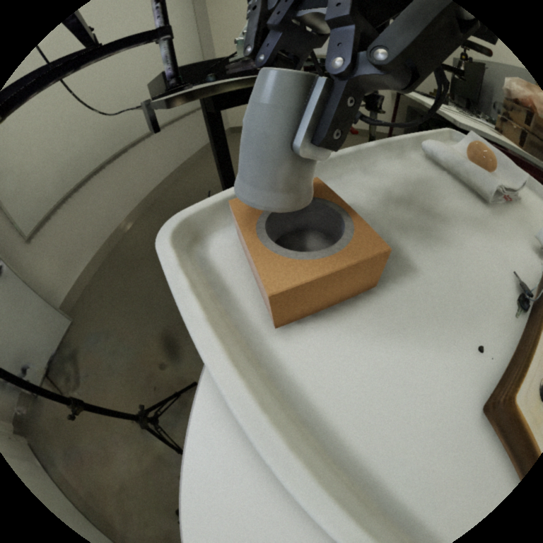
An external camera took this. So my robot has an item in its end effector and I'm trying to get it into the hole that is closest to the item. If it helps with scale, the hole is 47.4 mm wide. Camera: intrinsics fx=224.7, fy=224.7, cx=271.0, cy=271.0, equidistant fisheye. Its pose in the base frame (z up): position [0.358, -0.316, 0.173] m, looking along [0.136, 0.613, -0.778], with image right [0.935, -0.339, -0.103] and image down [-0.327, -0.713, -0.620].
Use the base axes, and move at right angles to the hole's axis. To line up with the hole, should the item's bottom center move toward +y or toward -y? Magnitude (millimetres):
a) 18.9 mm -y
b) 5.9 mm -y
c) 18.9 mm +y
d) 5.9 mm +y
a

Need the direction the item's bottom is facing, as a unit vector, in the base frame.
[-0.20, 0.05, -0.98]

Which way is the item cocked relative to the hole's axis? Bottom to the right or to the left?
left

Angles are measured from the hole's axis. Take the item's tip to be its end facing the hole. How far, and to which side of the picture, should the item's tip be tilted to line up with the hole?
12° to the right

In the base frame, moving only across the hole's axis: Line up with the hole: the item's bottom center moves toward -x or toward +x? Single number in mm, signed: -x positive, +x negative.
-11.3

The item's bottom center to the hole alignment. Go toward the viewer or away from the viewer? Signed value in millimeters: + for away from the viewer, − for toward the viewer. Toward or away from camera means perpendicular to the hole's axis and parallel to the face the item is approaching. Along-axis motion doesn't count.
-13.5

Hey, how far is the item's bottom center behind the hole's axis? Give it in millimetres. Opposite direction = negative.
13.5

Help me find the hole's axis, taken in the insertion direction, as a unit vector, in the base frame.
[0.00, 0.00, -1.00]

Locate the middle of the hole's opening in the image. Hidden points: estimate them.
[305, 222]

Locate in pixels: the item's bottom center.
[273, 190]

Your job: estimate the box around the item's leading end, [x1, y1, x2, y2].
[234, 174, 312, 213]

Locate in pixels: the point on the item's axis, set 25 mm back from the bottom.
[278, 152]

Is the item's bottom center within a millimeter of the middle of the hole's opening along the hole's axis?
no

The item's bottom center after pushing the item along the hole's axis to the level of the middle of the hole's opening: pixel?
[275, 211]
